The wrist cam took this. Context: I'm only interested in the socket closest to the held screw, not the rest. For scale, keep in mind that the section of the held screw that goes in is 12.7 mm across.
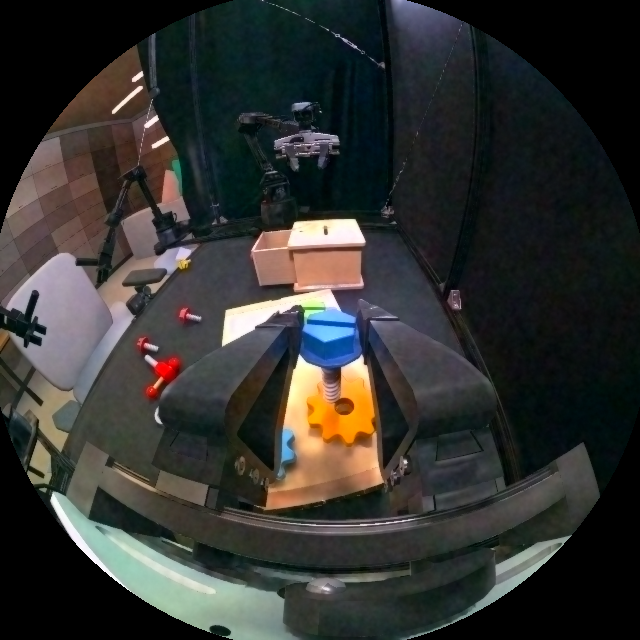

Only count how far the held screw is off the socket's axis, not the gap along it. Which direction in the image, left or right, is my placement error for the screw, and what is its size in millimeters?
Left, 8.3 mm
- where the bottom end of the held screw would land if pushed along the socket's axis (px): (332, 404)
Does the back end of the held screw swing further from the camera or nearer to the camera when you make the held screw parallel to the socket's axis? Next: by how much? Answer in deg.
8° nearer
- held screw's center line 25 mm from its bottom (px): (331, 371)
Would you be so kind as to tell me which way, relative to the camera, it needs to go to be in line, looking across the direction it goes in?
Toward the camera
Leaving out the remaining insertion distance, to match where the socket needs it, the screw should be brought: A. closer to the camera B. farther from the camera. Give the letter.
A
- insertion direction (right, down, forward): [0.06, 0.73, 0.68]
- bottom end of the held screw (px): (331, 396)
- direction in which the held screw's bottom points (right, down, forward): [0.05, 0.82, 0.57]
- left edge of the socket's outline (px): (334, 406)
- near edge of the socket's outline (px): (344, 415)
